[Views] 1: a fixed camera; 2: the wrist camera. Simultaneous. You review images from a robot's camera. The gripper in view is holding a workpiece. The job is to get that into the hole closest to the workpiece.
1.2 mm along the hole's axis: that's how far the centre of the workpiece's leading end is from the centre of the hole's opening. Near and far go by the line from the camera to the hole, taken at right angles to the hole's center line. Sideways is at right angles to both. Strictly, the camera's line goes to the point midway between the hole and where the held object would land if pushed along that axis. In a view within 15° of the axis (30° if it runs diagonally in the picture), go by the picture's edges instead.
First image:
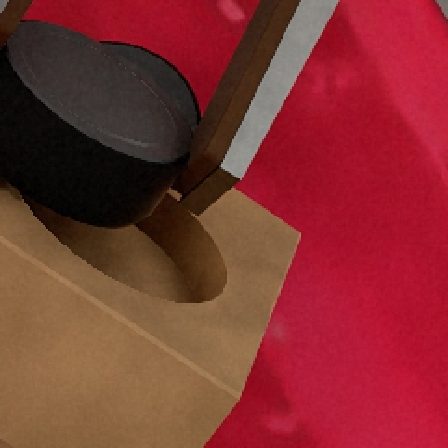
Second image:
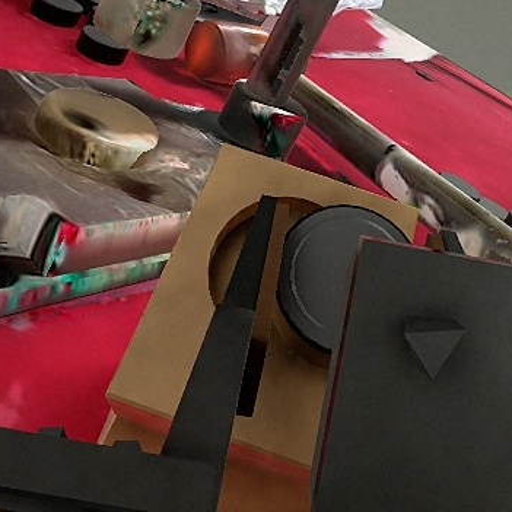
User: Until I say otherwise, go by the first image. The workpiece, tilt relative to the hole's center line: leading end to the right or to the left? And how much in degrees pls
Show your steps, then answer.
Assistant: Leading end at x=53, y=157
10 mm back along its center line: x=88, y=108
If it were straight, that would be at x=87, y=107
The difference has a component of 0.6 px to the right
At about 6.59 px/mm, that's 0.6 / 6.59 = 0.1 mm
Its back end leans asin(0.1 / 10) = 1° that way, so its leading end points to the left
Answer: Left, 1 degree
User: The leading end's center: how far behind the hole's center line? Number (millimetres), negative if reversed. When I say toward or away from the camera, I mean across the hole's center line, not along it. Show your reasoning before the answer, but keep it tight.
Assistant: The first image: leading end at x=53, y=157, hole at x=122, y=219
The second image: leading end at x=339, y=295, hole at x=287, y=269
Let g be the gap along the axis, d the offset away from the first image's camera, and s the offset to the right in the first image
s ≈ -14.1 mm
In the first image it looks 2.0 mm out along the axis: 0.91 g + 0.42 d + 0.01 s = 2.0
In the second image it looks -1.9 mm out along the axis: 0.34 g - 0.94 d = -1.9
Solving: g = 1.2 mm, d = 2.5 mm
Answer: 2.5
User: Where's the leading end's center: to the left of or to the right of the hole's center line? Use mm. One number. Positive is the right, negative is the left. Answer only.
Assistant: -14.1
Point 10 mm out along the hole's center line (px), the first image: x=156, y=170
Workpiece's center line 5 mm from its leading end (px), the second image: x=343, y=288
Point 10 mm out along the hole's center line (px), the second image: x=292, y=254
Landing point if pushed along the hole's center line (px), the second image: x=338, y=297
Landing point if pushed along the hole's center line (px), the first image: x=49, y=163
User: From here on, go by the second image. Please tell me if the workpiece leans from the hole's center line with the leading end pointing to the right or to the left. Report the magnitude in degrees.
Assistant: Right, 1 degree
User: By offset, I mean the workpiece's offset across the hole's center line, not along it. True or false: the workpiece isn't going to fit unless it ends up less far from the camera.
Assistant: False
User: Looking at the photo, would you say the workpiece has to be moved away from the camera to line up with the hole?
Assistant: Yes
